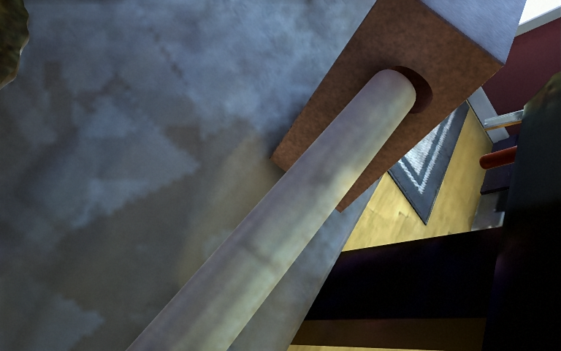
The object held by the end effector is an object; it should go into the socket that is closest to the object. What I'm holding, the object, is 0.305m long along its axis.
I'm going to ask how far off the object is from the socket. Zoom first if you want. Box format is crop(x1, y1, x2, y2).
crop(300, 10, 470, 180)
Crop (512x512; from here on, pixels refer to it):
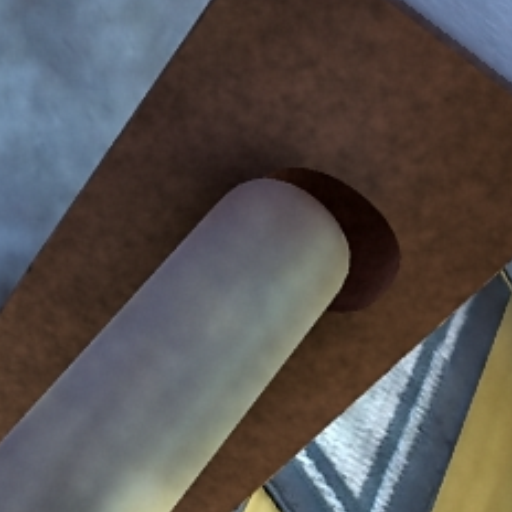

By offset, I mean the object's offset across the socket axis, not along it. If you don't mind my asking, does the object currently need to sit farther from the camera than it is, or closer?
farther

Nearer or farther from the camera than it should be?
nearer

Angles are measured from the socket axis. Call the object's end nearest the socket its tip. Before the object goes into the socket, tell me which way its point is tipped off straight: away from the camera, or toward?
Toward

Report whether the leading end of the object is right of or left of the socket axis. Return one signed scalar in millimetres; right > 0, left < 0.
-2

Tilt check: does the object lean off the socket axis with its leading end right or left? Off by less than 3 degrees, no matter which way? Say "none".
Right

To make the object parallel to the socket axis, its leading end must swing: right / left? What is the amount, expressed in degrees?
6 degrees left
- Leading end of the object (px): (300, 220)
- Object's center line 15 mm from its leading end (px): (205, 335)
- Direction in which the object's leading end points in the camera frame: [0.58, -0.64, 0.51]
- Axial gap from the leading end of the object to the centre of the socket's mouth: 1 mm
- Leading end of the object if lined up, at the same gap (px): (312, 251)
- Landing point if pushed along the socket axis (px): (305, 211)
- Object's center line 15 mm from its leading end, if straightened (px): (234, 328)
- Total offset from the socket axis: 3 mm
